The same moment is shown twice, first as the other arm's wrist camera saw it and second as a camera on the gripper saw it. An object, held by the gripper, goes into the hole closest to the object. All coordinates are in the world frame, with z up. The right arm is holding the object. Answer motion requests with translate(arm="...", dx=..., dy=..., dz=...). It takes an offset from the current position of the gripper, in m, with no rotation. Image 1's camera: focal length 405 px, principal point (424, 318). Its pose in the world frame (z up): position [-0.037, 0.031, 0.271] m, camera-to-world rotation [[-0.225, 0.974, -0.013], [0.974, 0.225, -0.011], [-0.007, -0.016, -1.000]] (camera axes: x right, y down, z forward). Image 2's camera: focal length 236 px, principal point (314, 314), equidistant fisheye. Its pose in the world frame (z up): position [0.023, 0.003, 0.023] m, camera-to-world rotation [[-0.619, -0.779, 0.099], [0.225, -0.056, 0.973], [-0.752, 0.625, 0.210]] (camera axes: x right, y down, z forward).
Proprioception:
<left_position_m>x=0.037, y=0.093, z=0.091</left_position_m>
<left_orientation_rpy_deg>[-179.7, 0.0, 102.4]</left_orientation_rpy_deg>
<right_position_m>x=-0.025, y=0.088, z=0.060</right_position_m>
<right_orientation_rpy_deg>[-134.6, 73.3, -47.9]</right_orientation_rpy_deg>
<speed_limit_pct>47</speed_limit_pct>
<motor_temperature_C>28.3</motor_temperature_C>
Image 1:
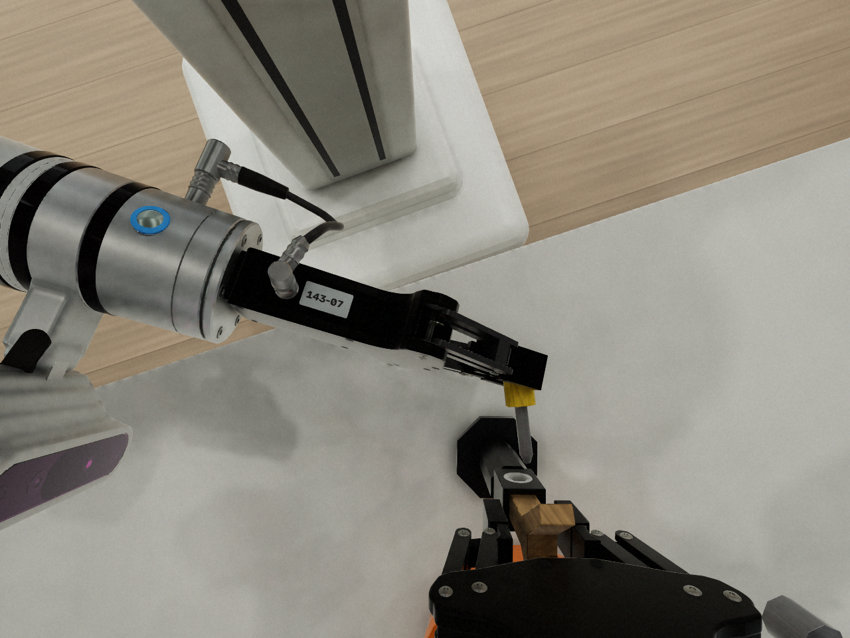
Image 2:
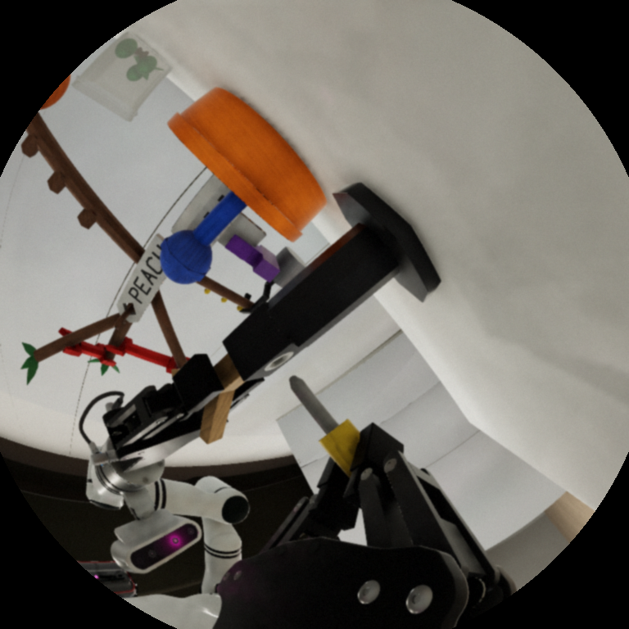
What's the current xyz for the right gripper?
x=-0.025, y=0.088, z=0.060
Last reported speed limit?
47%
